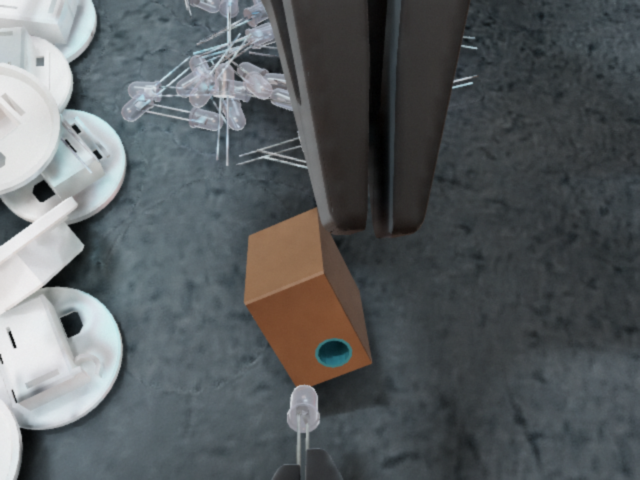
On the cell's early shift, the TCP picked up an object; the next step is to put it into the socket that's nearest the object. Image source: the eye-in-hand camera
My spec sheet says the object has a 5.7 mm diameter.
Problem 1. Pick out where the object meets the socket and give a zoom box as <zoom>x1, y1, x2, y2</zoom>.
<zoom>220, 260, 440, 480</zoom>
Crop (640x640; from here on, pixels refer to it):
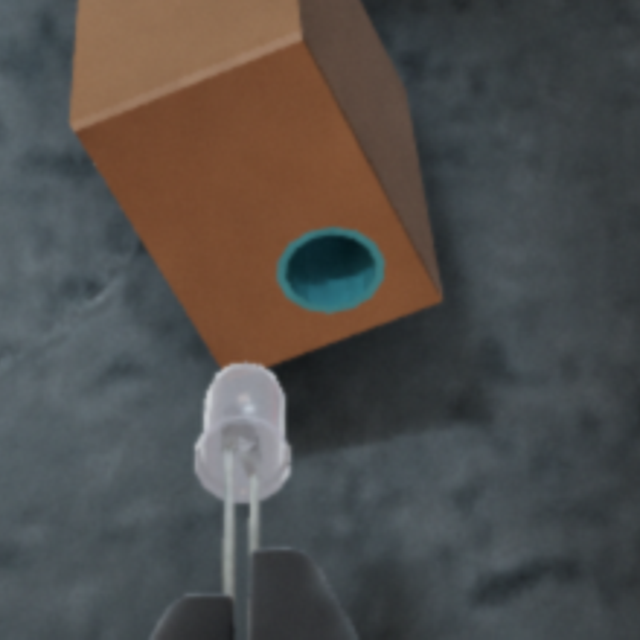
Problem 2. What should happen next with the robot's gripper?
Tilt the object's rear end 3° right and 8° farther from the camera, pivoting on its leading end. Shift the object 6.2 mm right and 3.7 mm farther from the camera. Then guide it straight in.
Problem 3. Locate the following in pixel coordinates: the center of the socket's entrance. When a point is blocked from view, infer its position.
(330, 270)
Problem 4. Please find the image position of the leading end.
(246, 380)
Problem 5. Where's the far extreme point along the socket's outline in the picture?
(333, 305)
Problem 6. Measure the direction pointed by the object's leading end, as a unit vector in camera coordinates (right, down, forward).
[0.01, -0.38, 0.93]
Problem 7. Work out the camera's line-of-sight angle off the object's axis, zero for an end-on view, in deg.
34°
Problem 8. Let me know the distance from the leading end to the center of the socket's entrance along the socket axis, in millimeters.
14.5 mm
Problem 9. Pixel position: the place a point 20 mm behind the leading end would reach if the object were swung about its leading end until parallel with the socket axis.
(258, 633)
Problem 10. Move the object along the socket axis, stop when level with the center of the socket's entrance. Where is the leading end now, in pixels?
(239, 236)
